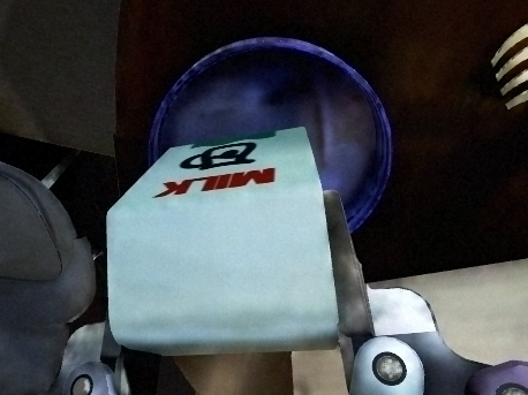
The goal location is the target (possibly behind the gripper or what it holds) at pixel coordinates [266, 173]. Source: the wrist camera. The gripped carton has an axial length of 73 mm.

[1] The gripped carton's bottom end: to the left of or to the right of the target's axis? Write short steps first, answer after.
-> Leading end at [247, 198], target at [266, 173]
Gap along the axis ≈ 7.3 mm
Pushed straight in, it lands at [247, 189]
Its miss has a component of 18.6 px to the left
Scale that way ≈ 2.48 px/mm
Offset = 18.6 / 2.48 = 7.5 mm
So: left
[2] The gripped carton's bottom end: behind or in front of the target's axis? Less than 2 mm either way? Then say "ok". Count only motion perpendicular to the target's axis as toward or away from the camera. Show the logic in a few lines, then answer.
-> Leading end at [247, 198], target at [266, 173]
Gap along the axis ≈ 7.3 mm
Pushed straight in, it lands at [247, 189]
Its miss has a component of 16.3 px away from the viewer
Scale that way ≈ 2.19 px/mm
Offset = 16.3 / 2.19 = 7.4 mm
So: behind
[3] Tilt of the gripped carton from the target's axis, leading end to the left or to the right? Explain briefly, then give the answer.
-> Leading end at [247, 198]
50 mm back along its center line: [234, 273]
If it were straight, that would be at [241, 290]
The difference has a component of 7.1 px to the left
At about 3.6 px/mm, that's 7.1 / 3.6 = 2.0 mm
Its rear end leans asin(2.0 / 50) = 2° that way, so its leading end points to the right
So: right
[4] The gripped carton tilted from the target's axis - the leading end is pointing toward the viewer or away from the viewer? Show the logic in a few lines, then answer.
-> If it were straight, the gripped carton would be seen about 31° from end-on
It's seen about 25° from end-on
Its rear end leans 31 - 25 = 6° toward the viewer, so its leading end points away from the viewer
So: away
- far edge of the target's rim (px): [263, 261]
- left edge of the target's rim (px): [152, 172]
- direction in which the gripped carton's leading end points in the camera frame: [0.12, -0.48, 0.87]
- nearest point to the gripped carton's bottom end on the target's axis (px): [266, 182]
